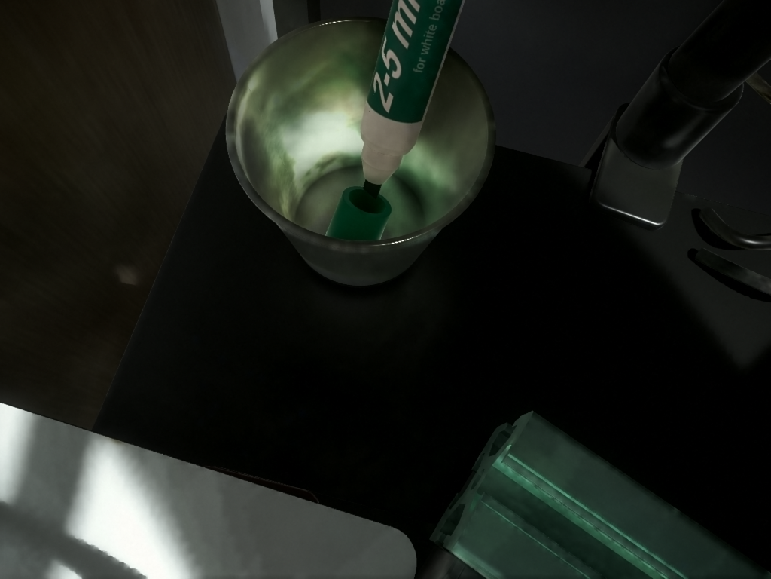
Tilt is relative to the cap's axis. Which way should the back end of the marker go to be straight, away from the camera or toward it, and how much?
Away from the camera, 5.1 degrees.
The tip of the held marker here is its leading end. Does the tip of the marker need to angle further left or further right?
Further left
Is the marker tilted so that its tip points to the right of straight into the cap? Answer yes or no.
yes
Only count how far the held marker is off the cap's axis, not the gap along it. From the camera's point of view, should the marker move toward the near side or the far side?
Toward the near side.
